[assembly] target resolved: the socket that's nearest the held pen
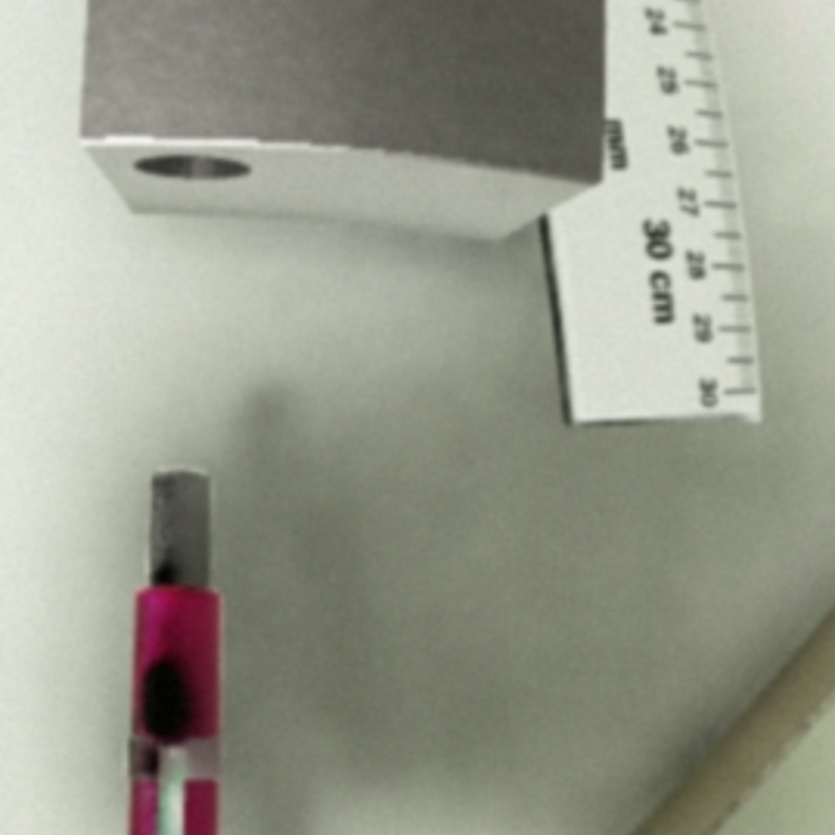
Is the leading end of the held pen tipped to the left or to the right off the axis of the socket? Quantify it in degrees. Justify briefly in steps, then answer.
Leading end at (181, 473)
30 mm back along its center line: (175, 747)
If it were straight, that would be at (172, 731)
The difference has a component of 3.4 px to the right
At about 8.88 px/mm, that's 3.4 / 8.88 = 0.4 mm
Its tail end leans asin(0.4 / 30) = 1° that way, so its leading end points to the left
Answer: 1° left

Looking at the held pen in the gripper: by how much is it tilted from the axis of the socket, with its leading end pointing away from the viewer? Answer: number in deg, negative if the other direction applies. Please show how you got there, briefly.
If it were straight, the held pen would be seen about 95° from end-on
It's seen about 77° from end-on
Its tail end leans 95 - 77 = 18° toward the viewer, so its leading end points away from the viewer
Answer: 18

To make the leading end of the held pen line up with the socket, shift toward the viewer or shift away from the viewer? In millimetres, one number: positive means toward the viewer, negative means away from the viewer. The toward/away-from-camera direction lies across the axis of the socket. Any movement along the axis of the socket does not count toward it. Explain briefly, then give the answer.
Leading end at (181, 473), socket at (192, 167)
Gap along the axis ≈ 34.7 mm
Pushed straight in, it lands at (195, 163)
Its miss has a component of 4.2 px toward the viewer
Scale that way ≈ 1.87 px/mm
Offset = 4.2 / 1.87 = 2.2 mm
Answer: -2.2
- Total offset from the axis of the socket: 2.3 mm
